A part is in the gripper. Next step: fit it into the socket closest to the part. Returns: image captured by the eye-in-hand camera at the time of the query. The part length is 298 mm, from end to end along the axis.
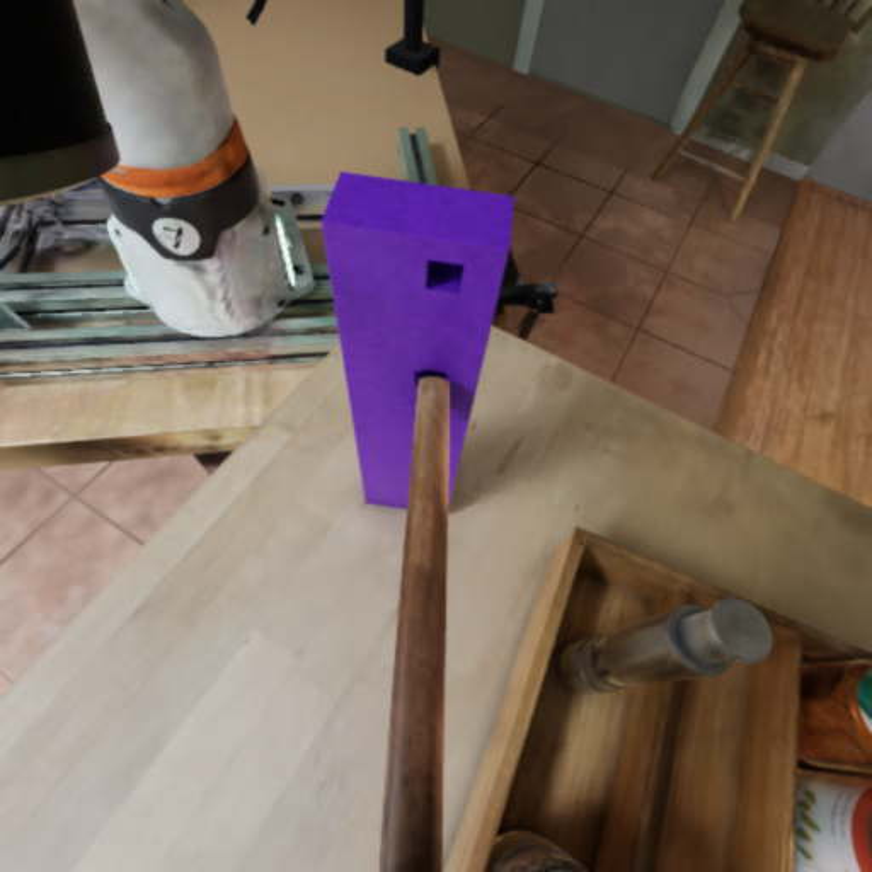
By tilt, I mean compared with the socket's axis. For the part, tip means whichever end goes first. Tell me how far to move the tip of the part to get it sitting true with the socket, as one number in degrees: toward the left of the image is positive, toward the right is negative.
-5.4°
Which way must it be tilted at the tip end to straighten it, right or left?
right
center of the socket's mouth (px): (432, 383)
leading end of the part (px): (433, 385)
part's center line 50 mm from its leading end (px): (428, 493)
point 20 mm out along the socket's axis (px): (426, 421)
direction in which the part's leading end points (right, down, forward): [0.04, -0.86, 0.51]
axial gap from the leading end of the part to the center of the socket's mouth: 3.1 mm
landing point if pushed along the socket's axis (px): (434, 379)
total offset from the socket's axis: 2.6 mm
